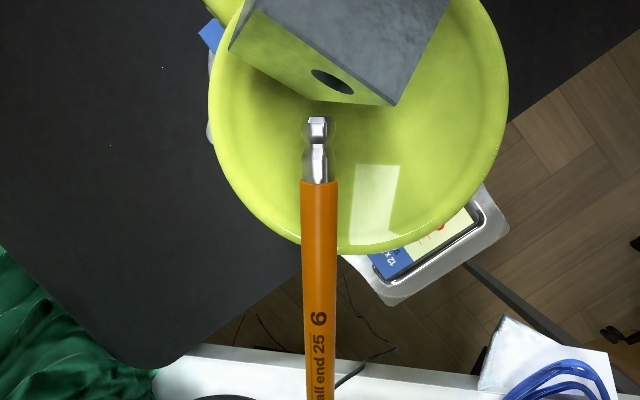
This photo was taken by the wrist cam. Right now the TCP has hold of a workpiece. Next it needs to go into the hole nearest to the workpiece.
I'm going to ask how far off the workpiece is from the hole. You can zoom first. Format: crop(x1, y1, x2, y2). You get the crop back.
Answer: crop(150, 0, 420, 270)
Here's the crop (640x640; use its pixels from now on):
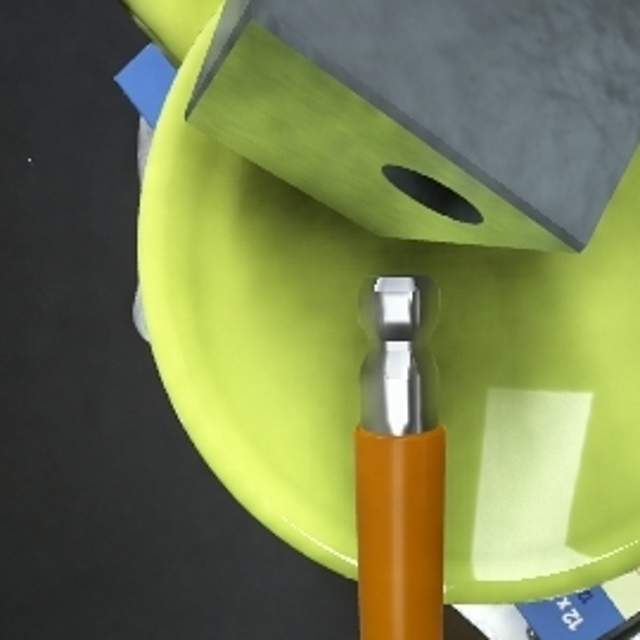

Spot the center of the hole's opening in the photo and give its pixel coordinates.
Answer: (432, 196)

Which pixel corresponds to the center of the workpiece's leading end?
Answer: (398, 274)

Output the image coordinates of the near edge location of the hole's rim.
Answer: (438, 181)

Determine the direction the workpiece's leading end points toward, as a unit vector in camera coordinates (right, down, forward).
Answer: [0.00, -0.94, -0.33]

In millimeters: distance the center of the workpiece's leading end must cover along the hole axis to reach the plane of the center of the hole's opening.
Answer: 5.9 mm

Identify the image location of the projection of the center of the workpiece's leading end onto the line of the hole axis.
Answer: (397, 273)

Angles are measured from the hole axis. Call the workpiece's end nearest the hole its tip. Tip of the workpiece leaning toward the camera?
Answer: Yes

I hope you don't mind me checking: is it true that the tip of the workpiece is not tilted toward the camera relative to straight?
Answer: No

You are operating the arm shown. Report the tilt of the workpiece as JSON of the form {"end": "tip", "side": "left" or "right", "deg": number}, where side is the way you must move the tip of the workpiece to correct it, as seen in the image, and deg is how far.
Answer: {"end": "tip", "side": "right", "deg": 26}

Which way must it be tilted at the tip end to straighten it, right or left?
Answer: right

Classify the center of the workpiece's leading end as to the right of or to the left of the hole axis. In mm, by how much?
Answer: Right, 0.1 mm
